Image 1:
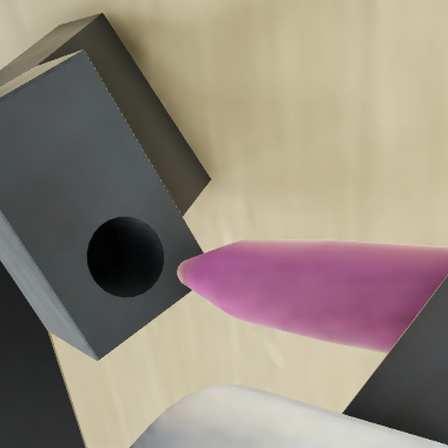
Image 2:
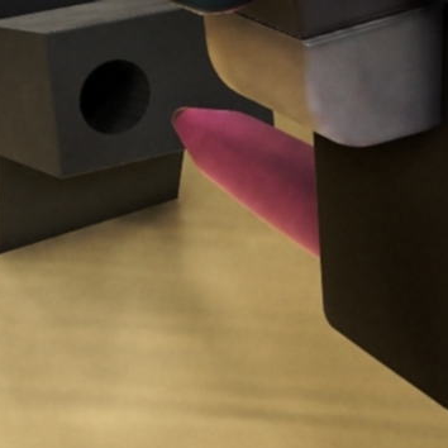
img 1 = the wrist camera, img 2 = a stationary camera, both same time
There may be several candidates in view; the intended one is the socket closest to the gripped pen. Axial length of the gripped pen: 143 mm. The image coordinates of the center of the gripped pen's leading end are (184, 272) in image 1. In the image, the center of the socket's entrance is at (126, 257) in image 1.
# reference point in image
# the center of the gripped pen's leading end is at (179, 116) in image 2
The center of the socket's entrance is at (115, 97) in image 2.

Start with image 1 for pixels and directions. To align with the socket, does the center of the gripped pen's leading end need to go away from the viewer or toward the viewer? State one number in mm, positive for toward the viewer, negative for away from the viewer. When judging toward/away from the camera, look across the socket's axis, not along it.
1
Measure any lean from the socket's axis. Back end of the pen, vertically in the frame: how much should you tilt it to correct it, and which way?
4.1°, down
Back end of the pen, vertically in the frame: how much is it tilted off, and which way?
4.1°, up
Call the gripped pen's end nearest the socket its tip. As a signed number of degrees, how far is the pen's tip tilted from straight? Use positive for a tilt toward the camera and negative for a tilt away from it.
+8.7°
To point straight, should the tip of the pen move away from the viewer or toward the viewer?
away
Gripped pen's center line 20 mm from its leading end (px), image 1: (282, 285)
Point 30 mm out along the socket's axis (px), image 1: (213, 280)
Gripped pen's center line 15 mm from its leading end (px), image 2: (232, 149)
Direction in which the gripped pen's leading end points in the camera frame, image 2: [-0.32, -0.41, 0.86]
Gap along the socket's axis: 20 mm
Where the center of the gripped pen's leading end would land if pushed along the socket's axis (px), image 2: (113, 100)
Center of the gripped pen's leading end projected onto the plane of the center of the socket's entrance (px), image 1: (130, 257)
